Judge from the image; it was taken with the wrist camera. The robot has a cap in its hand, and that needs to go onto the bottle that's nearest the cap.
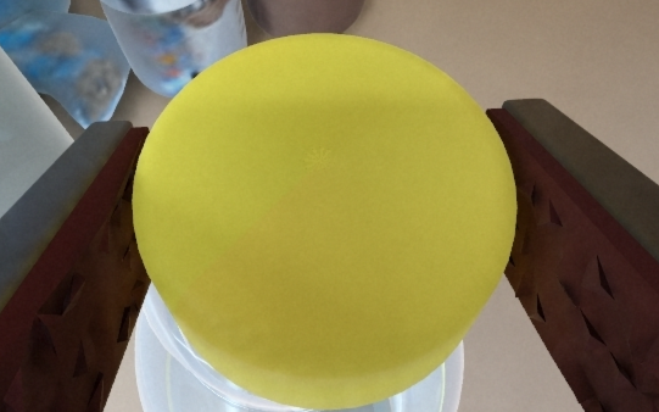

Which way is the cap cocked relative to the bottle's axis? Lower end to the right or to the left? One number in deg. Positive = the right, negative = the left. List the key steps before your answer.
Lower end at [320, 232]
10 mm back along its center line: [320, 195]
If it were straight, that would be at [318, 199]
The difference has a component of 3.0 px to the right
At about 8.93 px/mm, that's 3.0 / 8.93 = 0.3 mm
Its upper end leans asin(0.3 / 10) = 2° that way, so its lower end points to the left
Final answer: -2
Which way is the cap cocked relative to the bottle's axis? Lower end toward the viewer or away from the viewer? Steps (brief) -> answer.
Lower end at [320, 232]
10 mm back along its center line: [320, 195]
If it were straight, that would be at [318, 199]
The difference has a component of 3.7 px away from the viewer
At about 8.21 px/mm, that's 3.7 / 8.21 = 0.5 mm
Its upper end leans asin(0.5 / 10) = 3° that way, so its lower end points toward the viewer
Final answer: toward
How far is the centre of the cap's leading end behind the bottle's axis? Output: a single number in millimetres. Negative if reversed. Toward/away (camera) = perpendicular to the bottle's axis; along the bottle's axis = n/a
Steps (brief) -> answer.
Lower end at [320, 232], bottle at [272, 240]
Gap along the axis ≈ 2.8 mm
Pushed straight on, it lands at [320, 241]
Its miss has a component of 8.7 px toward the viewer
Scale that way ≈ 7.27 px/mm
Offset = 8.7 / 7.27 = 1.2 mm
Final answer: -1.2
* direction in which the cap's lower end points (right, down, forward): [0.05, 0.59, 0.81]
